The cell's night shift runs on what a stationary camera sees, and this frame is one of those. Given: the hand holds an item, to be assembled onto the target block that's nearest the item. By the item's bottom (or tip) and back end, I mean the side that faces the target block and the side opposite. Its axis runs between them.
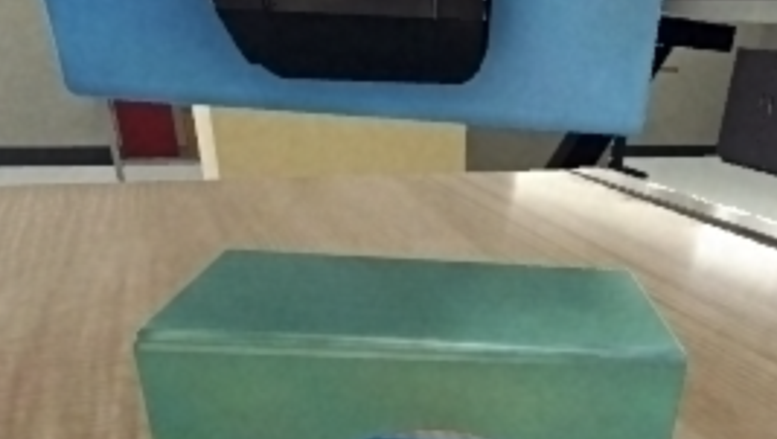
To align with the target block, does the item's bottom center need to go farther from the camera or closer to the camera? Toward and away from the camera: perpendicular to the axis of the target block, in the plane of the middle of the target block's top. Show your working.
Bottom at (383, 104), target block at (430, 293)
Gap along the axis ≈ 21.5 mm
Pushed straight on, it lands at (387, 262)
Its miss has a component of 30.1 px farther from the camera
Scale that way ≈ 2.55 px/mm
Offset = 30.1 / 2.55 = 11.8 mm
Final answer: Closer

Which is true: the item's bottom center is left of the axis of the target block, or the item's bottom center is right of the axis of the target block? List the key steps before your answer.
Bottom at (383, 104), target block at (430, 293)
Gap along the axis ≈ 21.5 mm
Pushed straight on, it lands at (387, 262)
Its miss has a component of 42.9 px left
Scale that way ≈ 7.38 px/mm
Offset = 42.9 / 7.38 = 5.8 mm
Final answer: Left

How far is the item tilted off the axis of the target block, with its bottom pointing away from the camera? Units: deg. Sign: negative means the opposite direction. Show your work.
If it were straight, the item would be seen about 84° from end-on
It's seen about 84° from end-on
Its back end leans 84 - 84 = 0°
Final answer: 0

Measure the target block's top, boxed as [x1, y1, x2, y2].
[118, 245, 695, 355]

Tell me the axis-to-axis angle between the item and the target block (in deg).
0°
